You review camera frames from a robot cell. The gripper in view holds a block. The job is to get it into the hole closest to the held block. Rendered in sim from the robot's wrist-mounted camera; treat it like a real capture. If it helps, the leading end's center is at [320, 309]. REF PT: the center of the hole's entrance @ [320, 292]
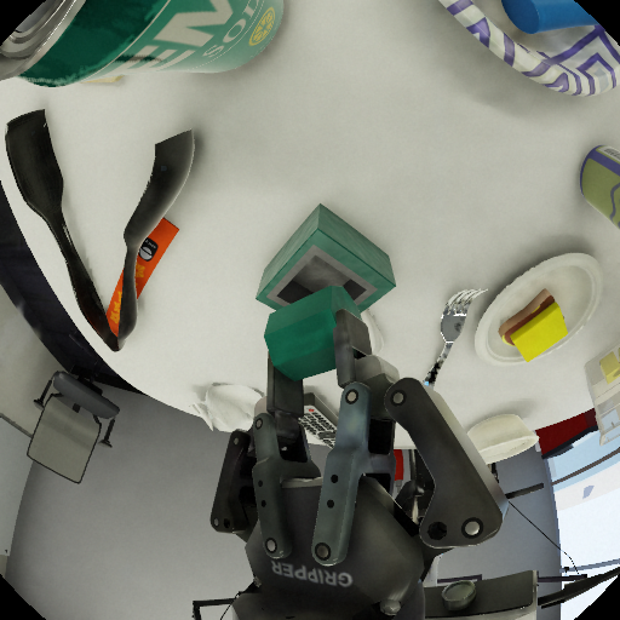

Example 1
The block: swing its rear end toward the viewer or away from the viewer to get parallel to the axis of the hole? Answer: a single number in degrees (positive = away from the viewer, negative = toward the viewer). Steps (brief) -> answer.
If it were straight, the block would be seen about 45° from end-on
It's seen about 44° from end-on
Its rear end leans 45 - 44 = 1° toward the viewer, so its leading end points away from the viewer
=> +1
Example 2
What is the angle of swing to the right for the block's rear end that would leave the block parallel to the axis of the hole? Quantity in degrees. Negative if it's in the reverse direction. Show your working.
Leading end at [320, 309]
30 mm back along its center line: [316, 349]
If it were straight, that would be at [317, 351]
The difference has a component of 1.1 px to the left
At about 1.97 px/mm, that's 1.1 / 1.97 = 0.6 mm
Its rear end leans asin(0.6 / 30) = 1° that way, so its leading end points to the right
=> +1
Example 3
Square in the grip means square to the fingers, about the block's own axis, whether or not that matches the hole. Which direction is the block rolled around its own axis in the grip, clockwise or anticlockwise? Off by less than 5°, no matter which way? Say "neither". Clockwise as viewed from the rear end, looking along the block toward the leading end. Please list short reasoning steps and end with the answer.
Across its leading end, its midline runs from [292, 320] to [350, 296]
Square in the fingers, that would run from [295, 323] to [348, 293]
So it's rolled about 7° clockwise
=> clockwise
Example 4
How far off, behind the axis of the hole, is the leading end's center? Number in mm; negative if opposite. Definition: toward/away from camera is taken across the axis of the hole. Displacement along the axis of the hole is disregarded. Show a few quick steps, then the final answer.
Leading end at [320, 309], hole at [320, 292]
Gap along the axis ≈ 14.5 mm
Pushed straight in, it lands at [321, 292]
Its miss has a component of 0.5 px toward the viewer
Scale that way ≈ 1.2 px/mm
Offset = 0.5 / 1.2 = 0.4 mm
=> -0.4
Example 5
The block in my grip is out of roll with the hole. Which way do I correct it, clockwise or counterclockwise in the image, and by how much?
Counterclockwise, by 19°.
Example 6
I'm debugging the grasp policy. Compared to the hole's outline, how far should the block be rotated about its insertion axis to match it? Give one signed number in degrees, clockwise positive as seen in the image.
-19°
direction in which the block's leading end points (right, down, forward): [0.09, -0.69, 0.72]
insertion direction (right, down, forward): [0.07, -0.71, 0.70]
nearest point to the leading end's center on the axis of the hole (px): [319, 309]
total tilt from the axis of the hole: 2°
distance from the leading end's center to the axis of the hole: 0.5 mm
